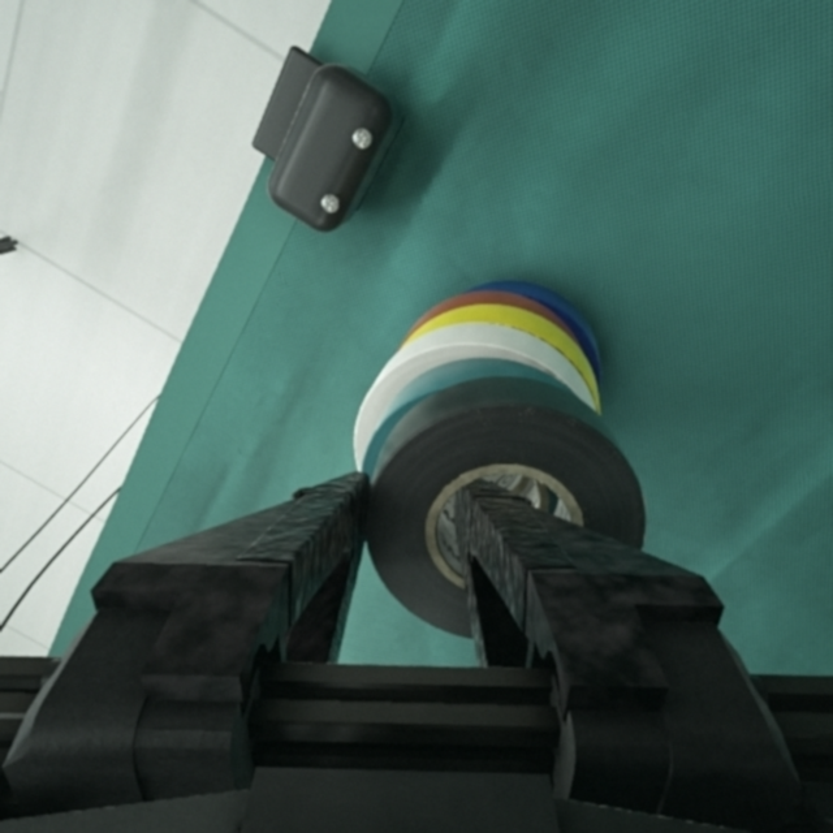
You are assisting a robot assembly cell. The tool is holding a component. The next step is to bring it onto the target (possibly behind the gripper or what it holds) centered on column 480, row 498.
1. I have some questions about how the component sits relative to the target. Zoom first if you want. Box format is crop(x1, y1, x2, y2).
crop(220, 180, 720, 680)
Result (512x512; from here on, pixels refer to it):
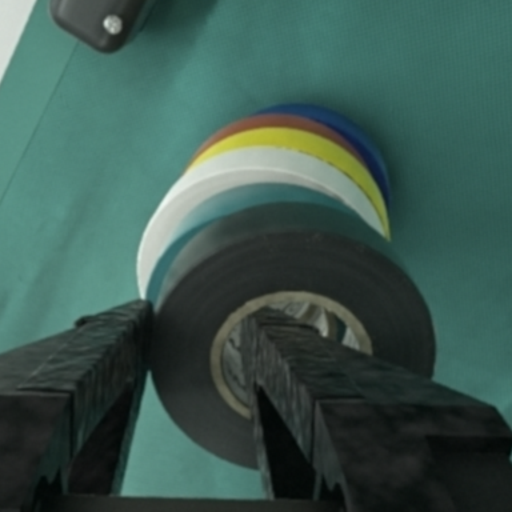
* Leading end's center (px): [285, 322]
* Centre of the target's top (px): [267, 326]
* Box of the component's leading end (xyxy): [157, 201, 417, 427]
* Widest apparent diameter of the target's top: 259 px
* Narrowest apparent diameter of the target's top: 216 px
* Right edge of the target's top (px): [398, 351]
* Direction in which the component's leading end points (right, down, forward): [0.05, -0.39, 0.92]
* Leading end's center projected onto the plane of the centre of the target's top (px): [287, 307]
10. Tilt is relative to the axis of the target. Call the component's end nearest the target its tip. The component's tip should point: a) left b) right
b
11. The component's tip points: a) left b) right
a
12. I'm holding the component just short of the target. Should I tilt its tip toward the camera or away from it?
Toward the camera.
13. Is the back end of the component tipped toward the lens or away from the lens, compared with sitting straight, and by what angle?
Toward the lens, 4.6°
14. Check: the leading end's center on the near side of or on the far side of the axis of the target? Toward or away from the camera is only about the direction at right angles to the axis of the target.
Near side
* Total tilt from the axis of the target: 9.0 deg
